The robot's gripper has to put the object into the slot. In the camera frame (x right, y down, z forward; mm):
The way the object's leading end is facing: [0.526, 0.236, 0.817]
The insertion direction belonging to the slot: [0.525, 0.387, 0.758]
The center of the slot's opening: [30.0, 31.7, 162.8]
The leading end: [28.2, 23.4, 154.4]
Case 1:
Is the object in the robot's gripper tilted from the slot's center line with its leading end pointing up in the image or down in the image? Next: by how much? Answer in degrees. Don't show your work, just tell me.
Up, 9.2°

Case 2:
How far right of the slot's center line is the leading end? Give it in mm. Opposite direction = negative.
4.4

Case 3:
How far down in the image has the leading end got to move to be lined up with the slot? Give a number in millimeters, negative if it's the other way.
3.5
